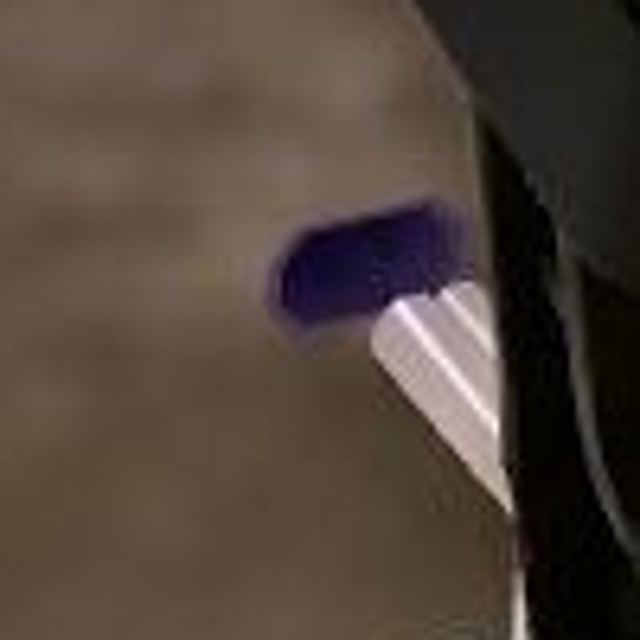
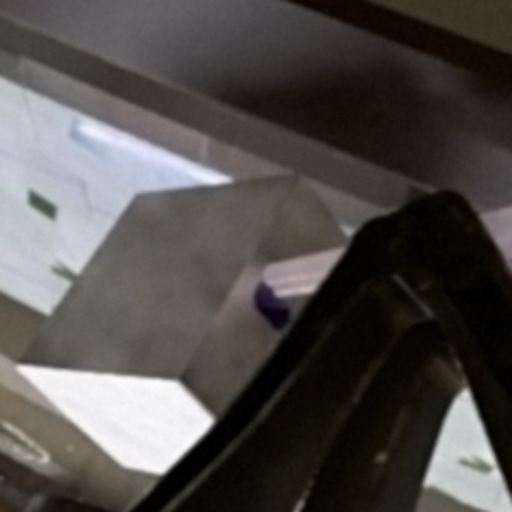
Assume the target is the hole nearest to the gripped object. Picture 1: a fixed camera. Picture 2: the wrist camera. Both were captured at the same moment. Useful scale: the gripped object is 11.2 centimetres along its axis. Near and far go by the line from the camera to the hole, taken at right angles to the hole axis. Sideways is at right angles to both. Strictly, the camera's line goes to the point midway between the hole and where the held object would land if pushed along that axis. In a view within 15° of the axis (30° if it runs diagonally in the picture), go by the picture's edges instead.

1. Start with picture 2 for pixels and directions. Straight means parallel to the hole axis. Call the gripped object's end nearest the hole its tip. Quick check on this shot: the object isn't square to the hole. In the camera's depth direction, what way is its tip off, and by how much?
Toward the camera, 3°
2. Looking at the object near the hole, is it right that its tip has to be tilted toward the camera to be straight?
No
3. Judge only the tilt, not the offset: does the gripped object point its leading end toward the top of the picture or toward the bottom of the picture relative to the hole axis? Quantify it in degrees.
7° down
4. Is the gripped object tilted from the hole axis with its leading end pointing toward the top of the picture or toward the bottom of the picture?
down
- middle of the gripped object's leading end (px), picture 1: (430, 322)
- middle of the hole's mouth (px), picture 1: (364, 267)
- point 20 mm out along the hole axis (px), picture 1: (631, 529)
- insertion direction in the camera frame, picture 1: [-0.45, -0.44, 0.78]
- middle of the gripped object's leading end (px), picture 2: (275, 281)
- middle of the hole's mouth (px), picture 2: (272, 307)
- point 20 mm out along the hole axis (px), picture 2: (397, 305)
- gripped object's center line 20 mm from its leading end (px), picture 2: (404, 255)
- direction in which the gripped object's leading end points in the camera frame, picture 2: [-0.83, 0.24, 0.50]
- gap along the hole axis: 0.8 mm
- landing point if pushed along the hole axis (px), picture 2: (271, 281)
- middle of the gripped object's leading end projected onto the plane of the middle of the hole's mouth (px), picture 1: (419, 312)
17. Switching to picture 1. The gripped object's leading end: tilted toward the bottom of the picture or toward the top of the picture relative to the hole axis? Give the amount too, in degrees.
3° up
